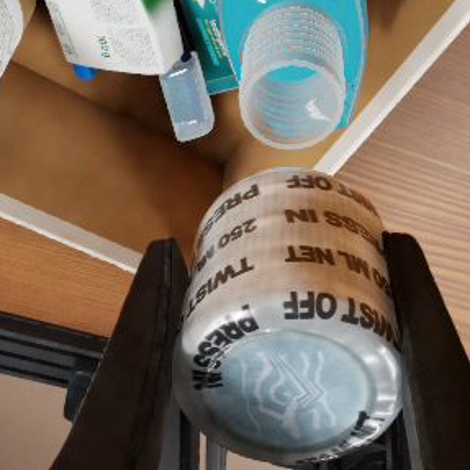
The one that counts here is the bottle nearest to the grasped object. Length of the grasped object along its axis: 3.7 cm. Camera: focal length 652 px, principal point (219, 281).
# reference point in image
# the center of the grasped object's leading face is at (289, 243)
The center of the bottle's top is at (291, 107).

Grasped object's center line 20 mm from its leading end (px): (288, 315)
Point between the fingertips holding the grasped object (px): (289, 260)
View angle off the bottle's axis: 33 deg
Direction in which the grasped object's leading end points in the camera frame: [0.10, -0.59, 0.80]
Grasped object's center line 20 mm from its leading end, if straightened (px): (288, 333)
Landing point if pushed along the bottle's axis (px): (292, 95)

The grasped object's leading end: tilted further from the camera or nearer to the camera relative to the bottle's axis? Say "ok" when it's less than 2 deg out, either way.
Further

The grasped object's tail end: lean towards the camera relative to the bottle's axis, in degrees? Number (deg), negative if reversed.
+11

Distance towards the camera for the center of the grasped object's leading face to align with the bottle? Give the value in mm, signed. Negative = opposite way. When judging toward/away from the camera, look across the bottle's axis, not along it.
-3.2

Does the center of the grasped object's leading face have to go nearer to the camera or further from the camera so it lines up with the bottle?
Further
